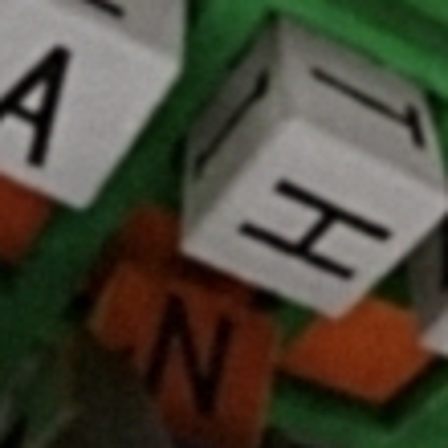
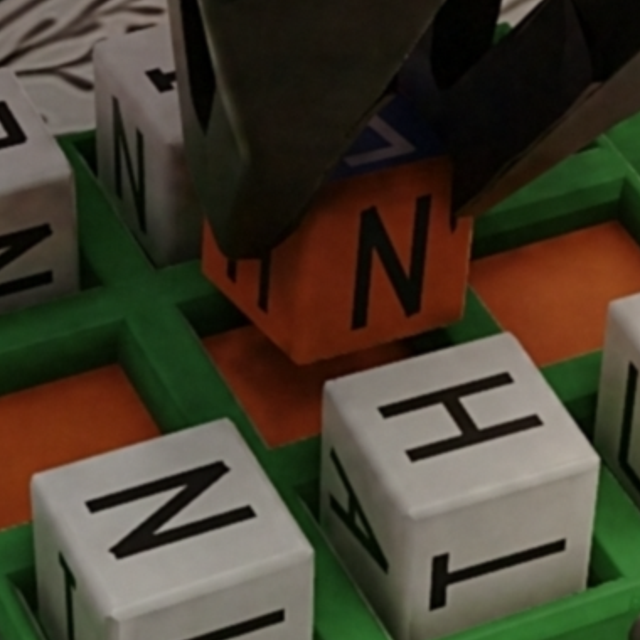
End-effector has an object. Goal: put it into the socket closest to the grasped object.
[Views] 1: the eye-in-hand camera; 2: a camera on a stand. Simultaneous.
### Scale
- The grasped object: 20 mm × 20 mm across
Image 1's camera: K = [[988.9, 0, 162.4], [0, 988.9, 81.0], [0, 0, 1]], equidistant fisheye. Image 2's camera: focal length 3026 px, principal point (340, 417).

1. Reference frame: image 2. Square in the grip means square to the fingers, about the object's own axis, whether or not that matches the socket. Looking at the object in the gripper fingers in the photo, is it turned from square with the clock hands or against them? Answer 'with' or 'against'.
against

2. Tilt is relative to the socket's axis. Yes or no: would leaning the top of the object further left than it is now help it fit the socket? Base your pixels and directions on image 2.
yes

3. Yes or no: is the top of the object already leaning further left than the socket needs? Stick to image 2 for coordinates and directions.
no

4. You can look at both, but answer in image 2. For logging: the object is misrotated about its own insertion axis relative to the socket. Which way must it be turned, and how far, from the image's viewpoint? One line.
clockwise 6 degrees

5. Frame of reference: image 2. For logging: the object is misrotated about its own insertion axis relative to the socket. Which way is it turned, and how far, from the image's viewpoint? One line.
counterclockwise 6 degrees

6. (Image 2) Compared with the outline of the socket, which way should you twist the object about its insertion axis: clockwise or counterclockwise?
Twist it clockwise.

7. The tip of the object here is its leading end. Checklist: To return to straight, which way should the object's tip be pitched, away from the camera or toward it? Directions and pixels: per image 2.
The tip should be pitched 9° away from the camera.

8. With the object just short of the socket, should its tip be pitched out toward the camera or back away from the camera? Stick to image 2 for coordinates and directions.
Back away from the camera
